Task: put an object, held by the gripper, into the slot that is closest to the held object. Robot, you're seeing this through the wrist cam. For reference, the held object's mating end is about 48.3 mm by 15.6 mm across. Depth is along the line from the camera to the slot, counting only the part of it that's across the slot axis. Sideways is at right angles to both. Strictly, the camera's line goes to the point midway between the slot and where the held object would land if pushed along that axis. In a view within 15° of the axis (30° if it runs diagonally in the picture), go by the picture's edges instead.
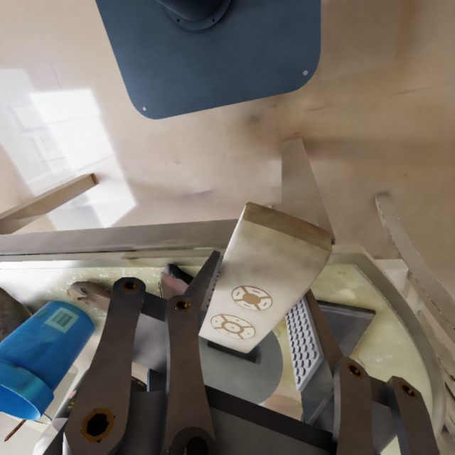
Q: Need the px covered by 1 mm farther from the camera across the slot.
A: 1.0

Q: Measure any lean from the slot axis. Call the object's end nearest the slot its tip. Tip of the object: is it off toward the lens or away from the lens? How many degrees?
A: Away from the lens, 6°

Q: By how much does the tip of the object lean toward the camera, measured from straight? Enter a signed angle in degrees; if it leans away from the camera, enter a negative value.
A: -6°

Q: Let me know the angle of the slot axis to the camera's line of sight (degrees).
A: 32

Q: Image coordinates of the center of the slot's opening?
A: (235, 346)

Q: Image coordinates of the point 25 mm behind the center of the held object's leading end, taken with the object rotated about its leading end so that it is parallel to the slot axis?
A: (230, 320)

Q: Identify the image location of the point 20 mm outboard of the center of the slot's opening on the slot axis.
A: (241, 334)

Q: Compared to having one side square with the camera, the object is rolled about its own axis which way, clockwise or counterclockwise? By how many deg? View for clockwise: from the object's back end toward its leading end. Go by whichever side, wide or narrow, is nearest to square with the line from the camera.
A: 16° counterclockwise

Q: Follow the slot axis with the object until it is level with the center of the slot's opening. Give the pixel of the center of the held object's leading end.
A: (219, 343)

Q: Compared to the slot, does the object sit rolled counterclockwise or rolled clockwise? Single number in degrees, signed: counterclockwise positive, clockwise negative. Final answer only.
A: -1

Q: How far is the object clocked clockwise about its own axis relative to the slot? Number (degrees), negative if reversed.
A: +1

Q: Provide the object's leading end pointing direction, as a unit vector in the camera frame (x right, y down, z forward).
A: [-0.26, 0.71, 0.65]

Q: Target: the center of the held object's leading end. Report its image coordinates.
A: (222, 337)

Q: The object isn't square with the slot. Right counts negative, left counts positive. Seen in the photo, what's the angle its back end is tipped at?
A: -3°

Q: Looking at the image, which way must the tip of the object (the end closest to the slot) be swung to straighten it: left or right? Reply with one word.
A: right

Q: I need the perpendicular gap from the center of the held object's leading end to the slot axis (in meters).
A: 0.0140
